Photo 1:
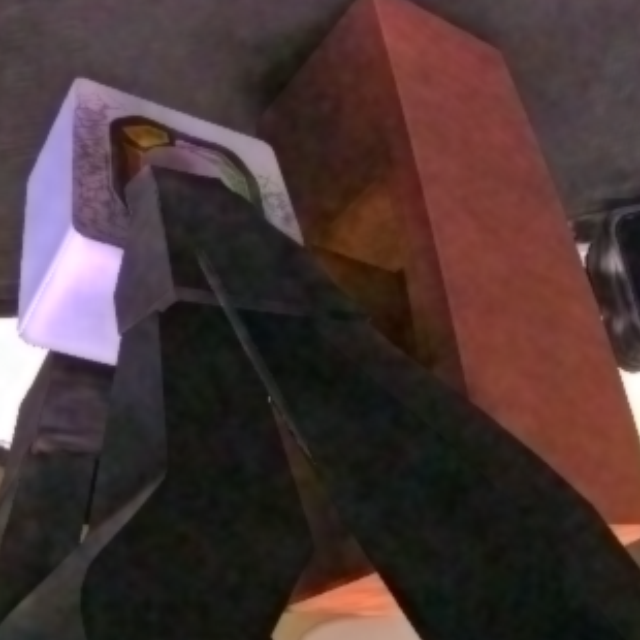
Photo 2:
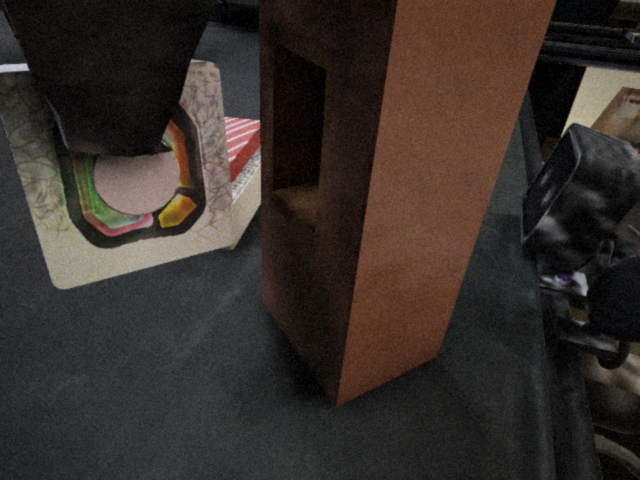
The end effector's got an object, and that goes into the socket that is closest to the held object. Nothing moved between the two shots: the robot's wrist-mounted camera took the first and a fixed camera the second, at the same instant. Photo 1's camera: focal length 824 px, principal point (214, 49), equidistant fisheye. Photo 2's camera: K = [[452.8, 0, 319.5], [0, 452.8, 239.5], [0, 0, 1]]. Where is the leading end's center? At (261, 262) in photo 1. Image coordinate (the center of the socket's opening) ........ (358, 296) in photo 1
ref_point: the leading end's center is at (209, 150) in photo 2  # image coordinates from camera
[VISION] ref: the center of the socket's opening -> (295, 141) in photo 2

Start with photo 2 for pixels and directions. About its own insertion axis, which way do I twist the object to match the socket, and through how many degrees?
Clockwise, through 12.0 degrees.

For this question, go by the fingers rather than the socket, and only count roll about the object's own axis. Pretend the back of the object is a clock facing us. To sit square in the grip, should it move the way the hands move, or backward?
It should move the way the hands move, 5.6°.

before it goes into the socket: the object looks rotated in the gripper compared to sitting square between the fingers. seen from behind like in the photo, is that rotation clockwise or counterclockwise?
counterclockwise

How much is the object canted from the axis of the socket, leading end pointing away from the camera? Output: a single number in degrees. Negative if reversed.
2.6

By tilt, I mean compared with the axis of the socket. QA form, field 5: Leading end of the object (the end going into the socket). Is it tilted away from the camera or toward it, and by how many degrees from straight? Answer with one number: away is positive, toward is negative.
2.6°

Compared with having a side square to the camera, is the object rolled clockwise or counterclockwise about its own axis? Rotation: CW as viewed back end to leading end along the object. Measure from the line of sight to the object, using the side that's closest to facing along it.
clockwise

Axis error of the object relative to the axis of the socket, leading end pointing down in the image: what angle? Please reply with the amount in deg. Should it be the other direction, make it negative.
1.2

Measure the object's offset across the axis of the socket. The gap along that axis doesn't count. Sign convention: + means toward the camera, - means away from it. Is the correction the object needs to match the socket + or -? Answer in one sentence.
The correction is +.

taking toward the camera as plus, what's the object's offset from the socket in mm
-1.2 mm
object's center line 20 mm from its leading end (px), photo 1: (149, 230)
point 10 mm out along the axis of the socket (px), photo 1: (311, 281)
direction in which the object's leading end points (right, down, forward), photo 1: [0.88, 0.34, 0.32]
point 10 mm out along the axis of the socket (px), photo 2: (258, 148)
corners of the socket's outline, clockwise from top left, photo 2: (273, 41), (327, 70), (315, 234), (272, 190)
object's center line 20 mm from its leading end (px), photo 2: (117, 164)
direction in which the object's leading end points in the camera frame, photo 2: [0.83, -0.24, 0.49]
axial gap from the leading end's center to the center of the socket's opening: 21.2 mm
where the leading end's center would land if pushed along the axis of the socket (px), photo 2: (291, 135)
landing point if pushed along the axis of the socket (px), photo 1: (364, 295)

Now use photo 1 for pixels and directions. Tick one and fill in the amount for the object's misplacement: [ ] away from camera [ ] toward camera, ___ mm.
Toward camera, 1.8 mm

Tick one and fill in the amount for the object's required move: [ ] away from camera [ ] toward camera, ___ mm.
Away from camera, 1.8 mm

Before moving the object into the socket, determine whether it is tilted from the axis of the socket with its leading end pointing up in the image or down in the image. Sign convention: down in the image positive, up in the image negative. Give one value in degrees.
-2.9
